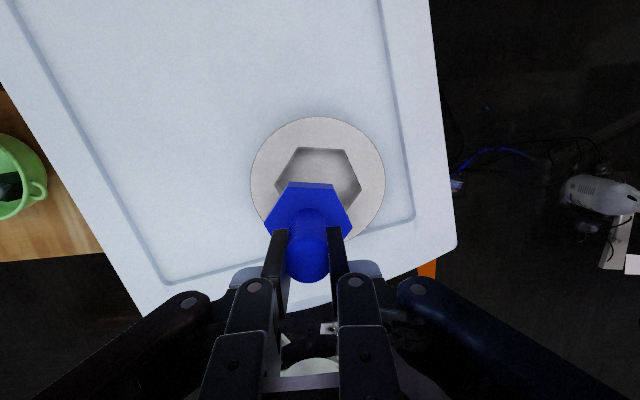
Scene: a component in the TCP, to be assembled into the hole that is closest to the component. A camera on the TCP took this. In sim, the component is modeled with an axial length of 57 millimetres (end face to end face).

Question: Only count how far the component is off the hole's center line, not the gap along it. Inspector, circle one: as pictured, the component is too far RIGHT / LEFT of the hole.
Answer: Left
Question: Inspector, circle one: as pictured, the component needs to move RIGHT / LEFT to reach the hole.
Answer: Right
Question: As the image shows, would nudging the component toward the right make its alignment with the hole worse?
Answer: No
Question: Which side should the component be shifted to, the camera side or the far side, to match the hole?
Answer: The camera side, 16.2 mm.
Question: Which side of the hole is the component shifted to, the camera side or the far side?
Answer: The far side, 16.2 mm.
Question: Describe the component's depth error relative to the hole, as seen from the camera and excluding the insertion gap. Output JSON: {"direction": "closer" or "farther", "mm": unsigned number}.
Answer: {"direction": "farther", "mm": 16.2}
